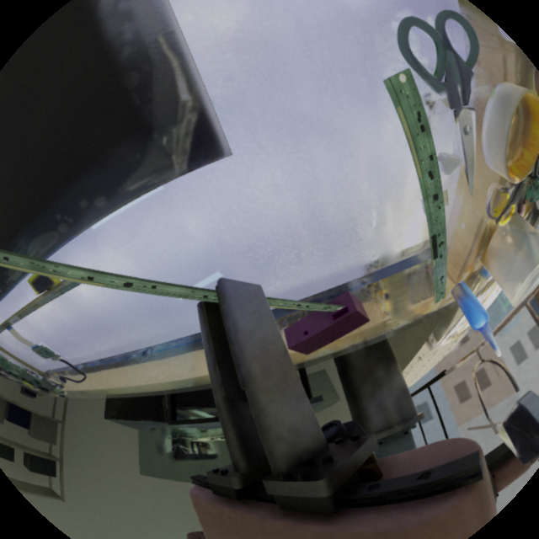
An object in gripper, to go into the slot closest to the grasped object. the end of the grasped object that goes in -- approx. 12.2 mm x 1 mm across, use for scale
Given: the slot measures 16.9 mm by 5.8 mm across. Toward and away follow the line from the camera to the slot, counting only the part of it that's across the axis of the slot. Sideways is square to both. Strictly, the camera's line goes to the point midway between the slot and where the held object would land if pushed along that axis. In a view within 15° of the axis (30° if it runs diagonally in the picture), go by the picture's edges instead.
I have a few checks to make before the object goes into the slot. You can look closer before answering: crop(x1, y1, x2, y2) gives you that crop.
crop(270, 260, 370, 360)
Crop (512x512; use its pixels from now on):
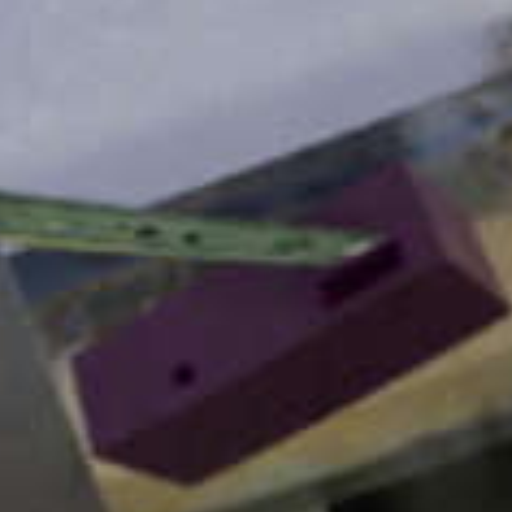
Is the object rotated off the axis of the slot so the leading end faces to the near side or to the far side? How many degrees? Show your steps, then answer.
Leading end at (358, 250)
50 mm back along its center line: (191, 237)
If it were straight, that would be at (205, 140)
The difference has a component of 35.6 px to the near side
At about 5.33 px/mm, that's 35.6 / 5.33 = 6.7 mm
Its back end leans asin(6.7 / 50) = 8° that way, so its leading end points to the far side
So: Far side, 8 deg
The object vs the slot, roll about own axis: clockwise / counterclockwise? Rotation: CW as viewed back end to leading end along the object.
Clockwise
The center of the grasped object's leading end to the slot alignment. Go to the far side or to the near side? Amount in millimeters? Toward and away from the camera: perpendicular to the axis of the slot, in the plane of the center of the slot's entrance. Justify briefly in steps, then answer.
Leading end at (358, 250), slot at (360, 274)
Gap along the axis ≈ 2.5 mm
Pushed straight in, it lands at (364, 254)
Its miss has a component of 8.1 px to the far side
Scale that way ≈ 4.74 px/mm
Offset = 8.1 / 4.74 = 1.7 mm
So: Near side, 1.7 mm
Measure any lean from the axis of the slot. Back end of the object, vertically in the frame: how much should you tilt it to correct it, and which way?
14°, up
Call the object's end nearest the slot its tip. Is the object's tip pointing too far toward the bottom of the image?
No
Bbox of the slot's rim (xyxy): [315, 236, 406, 311]
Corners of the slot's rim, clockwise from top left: (315, 284), (394, 236), (406, 263), (325, 311)
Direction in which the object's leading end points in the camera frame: [0.71, 0.17, 0.68]
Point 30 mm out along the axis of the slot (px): (277, 217)
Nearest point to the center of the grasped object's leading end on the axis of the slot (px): (354, 270)
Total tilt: 16 deg
